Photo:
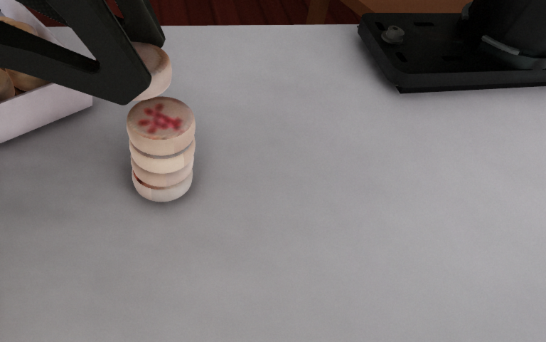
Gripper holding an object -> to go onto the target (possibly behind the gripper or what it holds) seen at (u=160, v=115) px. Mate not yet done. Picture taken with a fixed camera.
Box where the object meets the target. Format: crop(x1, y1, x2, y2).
crop(50, 20, 220, 190)
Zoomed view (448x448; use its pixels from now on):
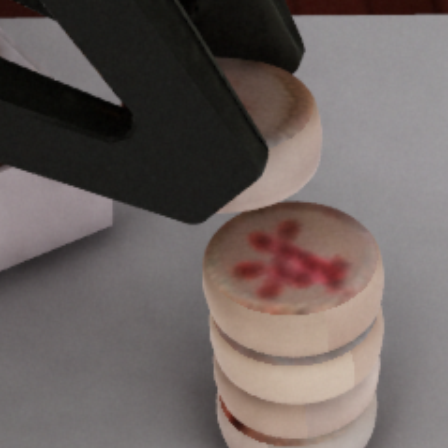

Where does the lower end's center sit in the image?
[227, 162]

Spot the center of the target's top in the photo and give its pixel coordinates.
[292, 252]

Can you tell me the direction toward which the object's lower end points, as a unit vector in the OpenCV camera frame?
[-0.11, 0.69, 0.72]

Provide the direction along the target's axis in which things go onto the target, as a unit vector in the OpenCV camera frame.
[-0.13, 0.65, 0.75]

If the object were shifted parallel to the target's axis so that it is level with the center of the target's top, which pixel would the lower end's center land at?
[236, 229]

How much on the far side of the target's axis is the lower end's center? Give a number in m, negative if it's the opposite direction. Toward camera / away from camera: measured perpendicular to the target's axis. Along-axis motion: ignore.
+0.006

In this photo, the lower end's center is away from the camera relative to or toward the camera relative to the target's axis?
away

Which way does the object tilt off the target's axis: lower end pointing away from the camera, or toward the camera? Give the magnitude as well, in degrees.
toward, 3°

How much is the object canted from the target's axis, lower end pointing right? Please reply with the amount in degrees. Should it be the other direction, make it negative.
0

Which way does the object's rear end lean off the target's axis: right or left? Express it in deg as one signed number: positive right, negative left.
0
